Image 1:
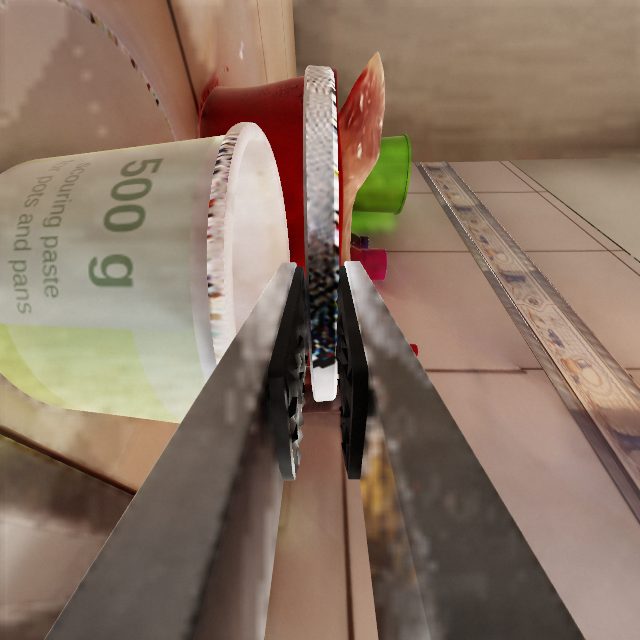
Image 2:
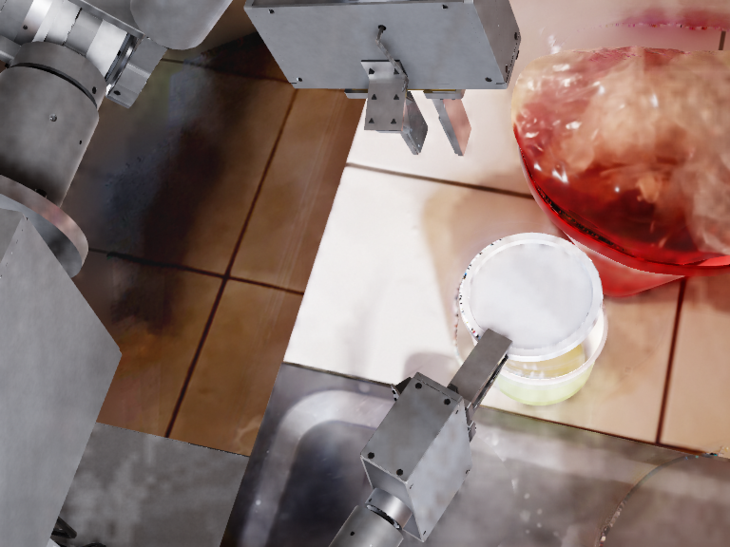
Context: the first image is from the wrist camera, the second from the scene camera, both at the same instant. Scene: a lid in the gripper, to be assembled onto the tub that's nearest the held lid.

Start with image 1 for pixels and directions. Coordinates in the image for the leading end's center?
(314,255)
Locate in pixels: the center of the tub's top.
(275,292)
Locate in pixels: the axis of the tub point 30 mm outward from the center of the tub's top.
(343,291)
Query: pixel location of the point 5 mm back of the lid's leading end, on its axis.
(325,255)
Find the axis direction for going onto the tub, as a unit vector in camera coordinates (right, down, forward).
[-1.00, 0.01, 0.02]
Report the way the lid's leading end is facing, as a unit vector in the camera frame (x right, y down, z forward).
[-1.00, 0.02, 0.02]
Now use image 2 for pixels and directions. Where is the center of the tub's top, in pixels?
(538,321)
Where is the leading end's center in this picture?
(530,297)
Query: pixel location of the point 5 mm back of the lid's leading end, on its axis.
(530,294)
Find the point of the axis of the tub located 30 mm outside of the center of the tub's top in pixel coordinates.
(538,306)
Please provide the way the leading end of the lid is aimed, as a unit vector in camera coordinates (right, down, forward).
[0.13, 0.49, 0.86]
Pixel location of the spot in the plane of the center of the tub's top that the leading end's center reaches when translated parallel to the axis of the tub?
(530,306)
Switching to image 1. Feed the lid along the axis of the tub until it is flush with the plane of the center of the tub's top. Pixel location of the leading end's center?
(276,255)
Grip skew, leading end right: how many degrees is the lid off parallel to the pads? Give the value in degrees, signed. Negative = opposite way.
-90
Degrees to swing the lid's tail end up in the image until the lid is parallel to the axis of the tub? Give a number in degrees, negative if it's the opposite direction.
-1
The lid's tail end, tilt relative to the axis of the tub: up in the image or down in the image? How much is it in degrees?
up, 1°
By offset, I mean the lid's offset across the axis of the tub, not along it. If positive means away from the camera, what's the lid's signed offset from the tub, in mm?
+4.9 mm
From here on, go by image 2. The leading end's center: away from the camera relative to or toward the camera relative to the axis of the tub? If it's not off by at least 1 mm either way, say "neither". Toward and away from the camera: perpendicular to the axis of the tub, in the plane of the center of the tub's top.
away
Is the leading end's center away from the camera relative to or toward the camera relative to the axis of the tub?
away
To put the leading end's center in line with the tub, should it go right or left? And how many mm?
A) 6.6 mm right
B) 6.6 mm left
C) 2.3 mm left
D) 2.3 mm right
A
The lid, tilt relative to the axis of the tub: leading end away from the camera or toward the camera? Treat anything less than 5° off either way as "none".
none
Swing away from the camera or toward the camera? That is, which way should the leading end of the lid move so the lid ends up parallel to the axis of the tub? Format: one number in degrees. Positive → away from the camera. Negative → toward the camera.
1
